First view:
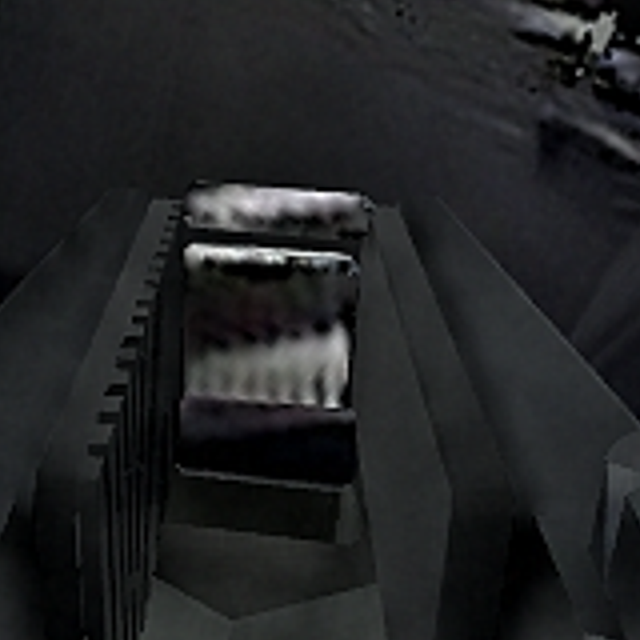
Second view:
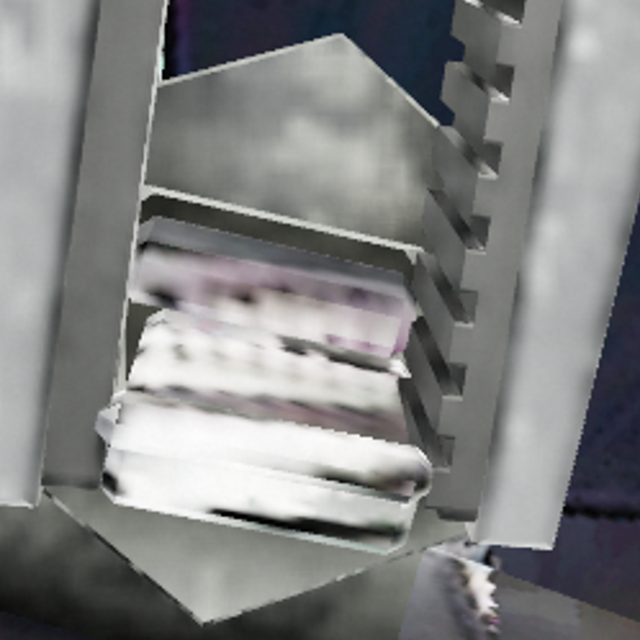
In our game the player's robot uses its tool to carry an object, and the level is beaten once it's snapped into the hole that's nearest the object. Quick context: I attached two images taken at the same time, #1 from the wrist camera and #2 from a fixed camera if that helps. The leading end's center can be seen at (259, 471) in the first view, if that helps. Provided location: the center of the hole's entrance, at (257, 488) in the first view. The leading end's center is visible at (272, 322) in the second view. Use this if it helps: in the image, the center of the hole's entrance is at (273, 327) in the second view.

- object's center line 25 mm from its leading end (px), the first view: (281, 223)
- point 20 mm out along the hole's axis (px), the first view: (270, 319)
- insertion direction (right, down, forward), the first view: [-0.06, 0.73, 0.68]
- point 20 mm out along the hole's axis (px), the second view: (279, 337)
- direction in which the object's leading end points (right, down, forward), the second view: [-0.21, -0.29, 0.93]
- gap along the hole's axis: 2 mm
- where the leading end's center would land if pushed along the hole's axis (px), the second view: (271, 321)
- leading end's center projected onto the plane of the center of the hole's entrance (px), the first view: (258, 490)

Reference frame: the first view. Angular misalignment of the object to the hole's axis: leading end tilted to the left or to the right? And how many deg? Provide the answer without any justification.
0°

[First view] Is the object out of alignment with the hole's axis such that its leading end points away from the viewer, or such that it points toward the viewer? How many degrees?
toward, 17°

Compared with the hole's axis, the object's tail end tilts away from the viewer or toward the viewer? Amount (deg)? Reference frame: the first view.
away, 17°

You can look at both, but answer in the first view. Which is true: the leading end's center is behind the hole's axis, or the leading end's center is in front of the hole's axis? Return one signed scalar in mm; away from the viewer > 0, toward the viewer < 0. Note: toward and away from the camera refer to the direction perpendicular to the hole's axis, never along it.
0

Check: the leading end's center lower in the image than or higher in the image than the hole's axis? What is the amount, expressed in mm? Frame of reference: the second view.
0 mm

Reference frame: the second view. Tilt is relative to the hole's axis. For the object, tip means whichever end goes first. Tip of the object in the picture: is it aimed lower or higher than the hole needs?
higher

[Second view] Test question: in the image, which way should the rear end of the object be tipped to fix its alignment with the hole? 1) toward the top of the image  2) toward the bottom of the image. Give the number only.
1
